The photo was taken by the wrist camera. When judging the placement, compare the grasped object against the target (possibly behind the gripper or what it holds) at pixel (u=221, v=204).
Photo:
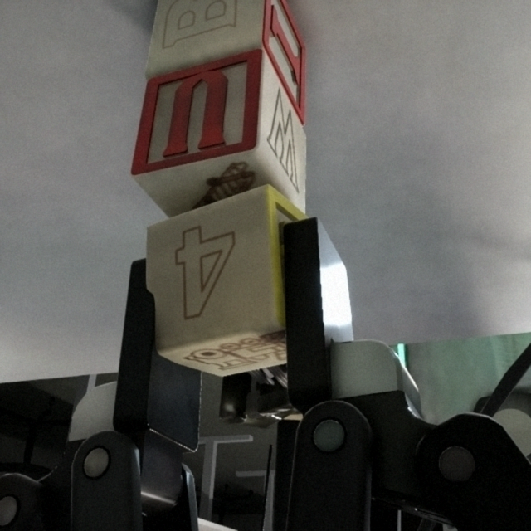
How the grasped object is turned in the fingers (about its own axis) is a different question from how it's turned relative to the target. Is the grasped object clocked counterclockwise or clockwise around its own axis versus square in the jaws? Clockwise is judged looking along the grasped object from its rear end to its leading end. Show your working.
Across its leading end, its midline runs from x=184, y=244 to x=299, y=207
Square in the fingers, that would run from x=179, y=241 to x=303, y=211
So it's rolled about 8° counterclockwise
Answer: counterclockwise

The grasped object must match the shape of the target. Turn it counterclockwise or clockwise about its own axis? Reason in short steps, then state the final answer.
Across its leading end, its midline runs from x=184, y=244 to x=299, y=207
Matched to the target, that would run from x=179, y=241 to x=303, y=212
So it's rolled about 9° counterclockwise
Answer: clockwise

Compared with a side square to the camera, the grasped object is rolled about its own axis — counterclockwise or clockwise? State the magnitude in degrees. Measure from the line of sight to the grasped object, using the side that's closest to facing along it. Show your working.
Across its leading end, its midline runs from x=184, y=244 to x=299, y=207
Square to the camera, that would run from x=171, y=231 to x=306, y=223
So it's rolled about 30° counterclockwise
Answer: counterclockwise, 30°

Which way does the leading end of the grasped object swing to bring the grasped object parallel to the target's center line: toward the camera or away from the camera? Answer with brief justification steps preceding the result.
Leading end at x=239, y=227
20 mm back along its center line: x=244, y=312
If it were straight, that would be at x=233, y=308
The difference has a component of 4.0 px away from the camera
At about 2.03 px/mm, that's 4.0 / 2.03 = 2.0 mm
Its rear end leans asin(2.0 / 20) = 6° that way, so its leading end points toward the camera
Answer: away

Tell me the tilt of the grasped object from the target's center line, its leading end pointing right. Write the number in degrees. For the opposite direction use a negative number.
-7

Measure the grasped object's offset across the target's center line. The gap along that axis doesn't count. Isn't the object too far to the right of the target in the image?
Yes

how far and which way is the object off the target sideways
4.5 mm right
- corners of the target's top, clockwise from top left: x=127, y=177, x=257, y=149, x=305, y=229, x=192, y=248
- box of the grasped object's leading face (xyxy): [145, 180, 326, 263]
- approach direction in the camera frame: [0.04, -0.87, 0.49]
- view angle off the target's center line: 56°
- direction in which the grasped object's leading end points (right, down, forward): [-0.07, -0.92, 0.39]
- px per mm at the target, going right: 4.5
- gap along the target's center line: 5.3 mm
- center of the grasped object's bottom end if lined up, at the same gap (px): x=219, y=224
